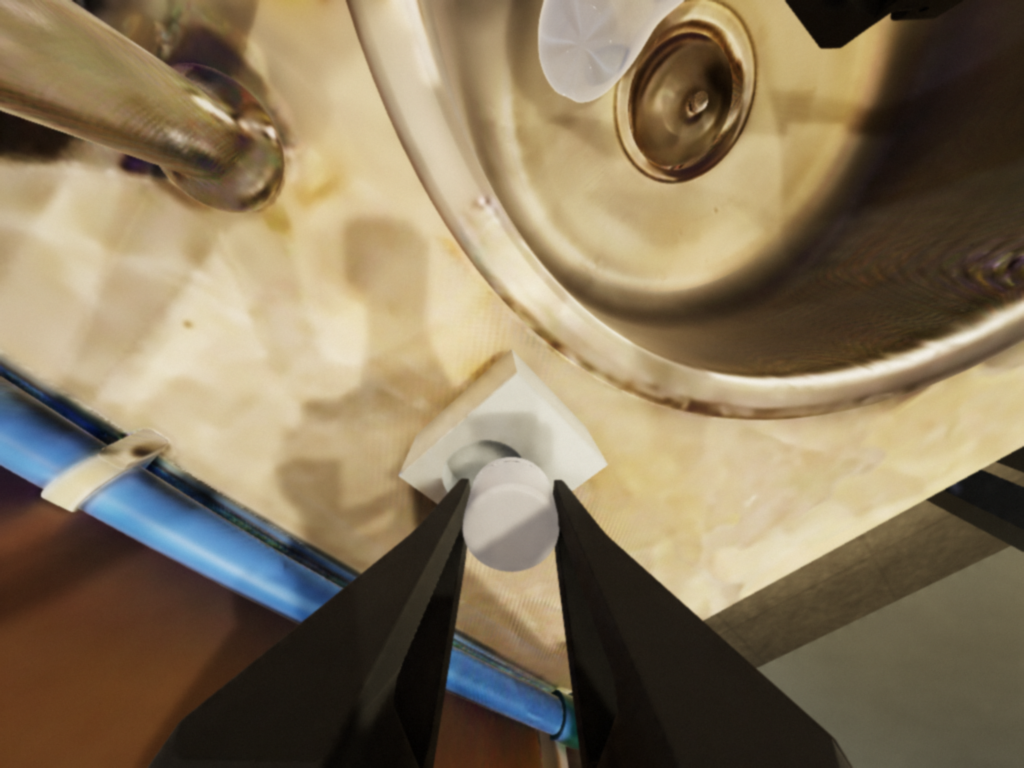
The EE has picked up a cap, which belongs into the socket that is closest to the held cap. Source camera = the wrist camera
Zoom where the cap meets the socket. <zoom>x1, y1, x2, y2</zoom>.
<zoom>390, 380, 630, 620</zoom>
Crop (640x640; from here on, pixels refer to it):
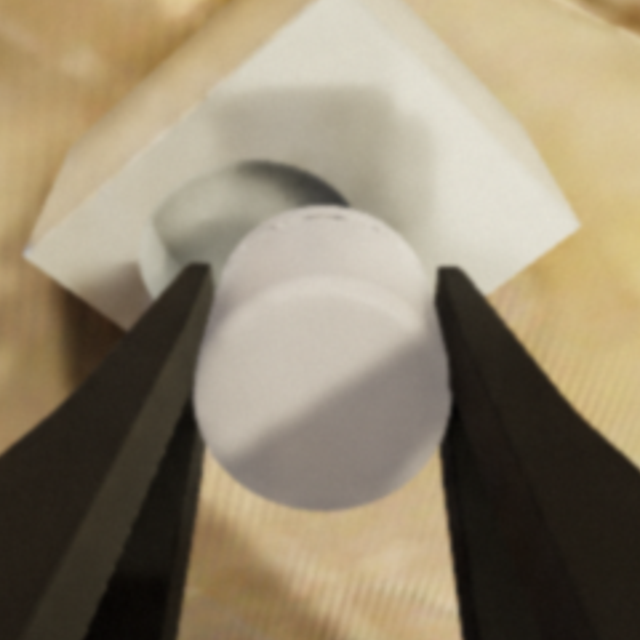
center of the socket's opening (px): (252, 256)
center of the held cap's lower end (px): (323, 304)
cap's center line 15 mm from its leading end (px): (322, 369)
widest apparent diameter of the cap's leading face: 212 px
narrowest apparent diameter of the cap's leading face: 195 px
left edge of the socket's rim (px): (139, 262)
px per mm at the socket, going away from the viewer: 5.2
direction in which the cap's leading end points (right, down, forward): [0.01, -0.17, 0.99]
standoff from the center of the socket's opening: 11.9 mm
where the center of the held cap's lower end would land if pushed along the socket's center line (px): (318, 251)
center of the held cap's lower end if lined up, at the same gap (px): (251, 310)

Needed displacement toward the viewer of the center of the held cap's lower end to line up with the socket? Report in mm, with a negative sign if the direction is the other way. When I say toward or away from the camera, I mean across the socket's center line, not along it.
-0.4

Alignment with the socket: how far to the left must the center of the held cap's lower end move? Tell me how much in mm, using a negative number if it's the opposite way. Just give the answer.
10.4

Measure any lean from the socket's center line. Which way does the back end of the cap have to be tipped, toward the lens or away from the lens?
Away from the lens
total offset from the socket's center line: 10.4 mm
